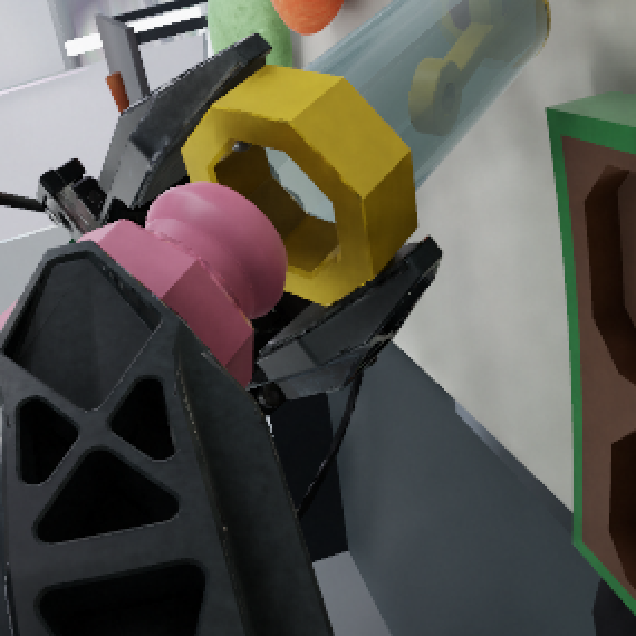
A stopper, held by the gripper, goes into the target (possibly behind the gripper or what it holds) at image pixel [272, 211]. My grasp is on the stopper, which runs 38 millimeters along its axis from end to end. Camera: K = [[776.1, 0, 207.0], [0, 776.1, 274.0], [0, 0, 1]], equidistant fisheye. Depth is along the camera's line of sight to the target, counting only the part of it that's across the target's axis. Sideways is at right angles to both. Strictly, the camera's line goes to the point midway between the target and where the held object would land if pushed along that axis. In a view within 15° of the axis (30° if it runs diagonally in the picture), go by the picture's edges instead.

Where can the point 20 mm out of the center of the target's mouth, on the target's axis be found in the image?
(186, 290)
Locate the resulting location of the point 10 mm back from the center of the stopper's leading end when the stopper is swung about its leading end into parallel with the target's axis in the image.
(185, 277)
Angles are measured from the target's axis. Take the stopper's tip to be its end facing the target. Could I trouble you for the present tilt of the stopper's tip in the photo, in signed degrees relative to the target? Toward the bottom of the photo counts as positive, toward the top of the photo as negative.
-4.5°
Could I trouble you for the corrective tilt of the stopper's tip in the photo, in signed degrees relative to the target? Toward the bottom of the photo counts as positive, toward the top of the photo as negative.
+4.5°
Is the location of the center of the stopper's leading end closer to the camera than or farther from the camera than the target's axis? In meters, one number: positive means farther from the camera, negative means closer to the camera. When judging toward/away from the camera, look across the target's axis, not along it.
-0.0055
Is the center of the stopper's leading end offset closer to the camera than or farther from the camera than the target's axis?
Closer
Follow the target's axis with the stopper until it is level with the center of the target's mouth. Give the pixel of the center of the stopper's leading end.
(281, 189)
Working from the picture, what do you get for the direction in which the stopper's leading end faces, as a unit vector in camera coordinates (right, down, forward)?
[0.58, -0.65, 0.49]
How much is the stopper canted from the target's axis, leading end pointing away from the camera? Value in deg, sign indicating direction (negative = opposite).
1.0
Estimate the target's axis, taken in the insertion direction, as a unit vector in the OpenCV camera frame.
[0.65, -0.60, 0.47]
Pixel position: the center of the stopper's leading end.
(232, 234)
